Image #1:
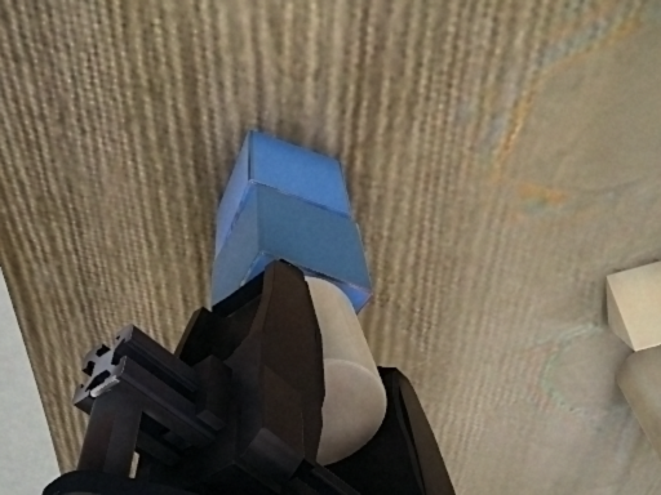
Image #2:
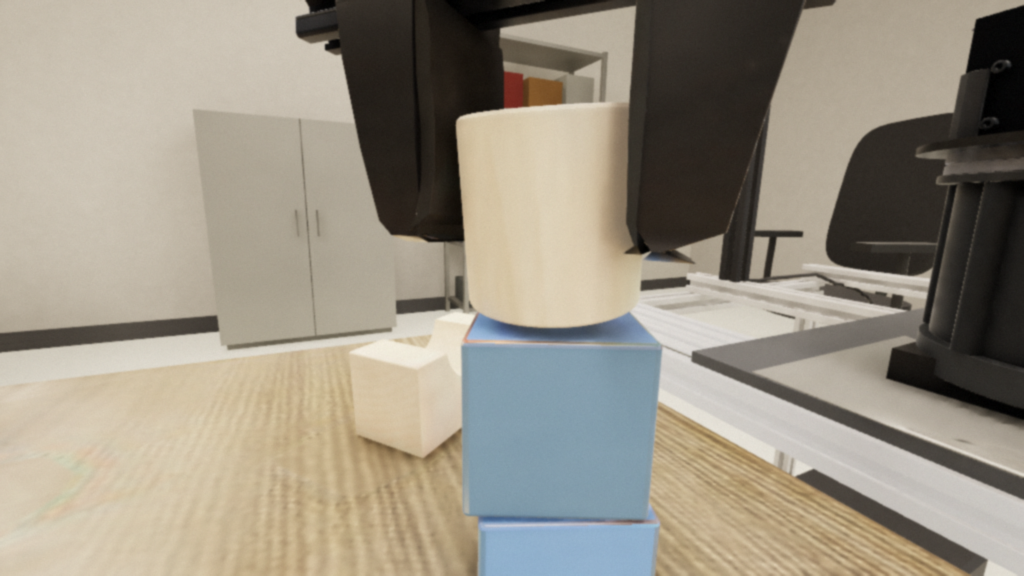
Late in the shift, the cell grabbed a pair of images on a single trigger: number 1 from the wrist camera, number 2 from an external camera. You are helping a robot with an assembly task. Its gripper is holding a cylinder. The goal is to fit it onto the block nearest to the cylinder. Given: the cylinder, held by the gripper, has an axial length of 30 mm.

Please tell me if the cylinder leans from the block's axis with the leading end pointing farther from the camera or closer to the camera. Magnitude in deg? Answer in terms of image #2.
Farther, 8°
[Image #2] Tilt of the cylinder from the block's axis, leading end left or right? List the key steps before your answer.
Leading end at [552, 295]
30 mm back along its center line: [550, 111]
If it were straight, that would be at [559, 114]
The difference has a component of 8.6 px left
At about 6.35 px/mm, that's 8.6 / 6.35 = 1.4 mm
Its tail end leans asin(1.4 / 30) = 3° that way, so its leading end points right
Final answer: Right
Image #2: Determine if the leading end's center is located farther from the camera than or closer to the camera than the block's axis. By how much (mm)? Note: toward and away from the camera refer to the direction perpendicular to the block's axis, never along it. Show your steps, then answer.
Image #2: leading end at [552, 295], block at [555, 316]
Image #1: leading end at [293, 327], block at [290, 316]
Let g be the gap along the axis, d the offset away from image #2's camera, and s the offset to the right in image #2
s ≈ -0.6 mm
In image #2 it looks 3.8 mm out along the axis: 0.97 g + 0.26 d = 3.8
In image #1 it looks 0.6 mm across the axis (right is positive): -0.57 d - 0.82 s = 0.6
Solving: g = 4.0 mm, d = -0.2 mm
Final answer: Closer, 0.2 mm
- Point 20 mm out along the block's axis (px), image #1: [294, 377]
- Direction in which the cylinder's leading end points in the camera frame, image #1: [-0.20, -0.51, 0.84]
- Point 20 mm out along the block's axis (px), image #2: [559, 202]
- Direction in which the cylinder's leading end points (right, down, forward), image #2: [0.04, 0.95, 0.32]
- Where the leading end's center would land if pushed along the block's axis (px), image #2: [552, 317]
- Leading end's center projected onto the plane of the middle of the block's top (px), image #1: [292, 316]
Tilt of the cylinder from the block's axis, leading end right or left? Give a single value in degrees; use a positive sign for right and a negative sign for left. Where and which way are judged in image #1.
-6
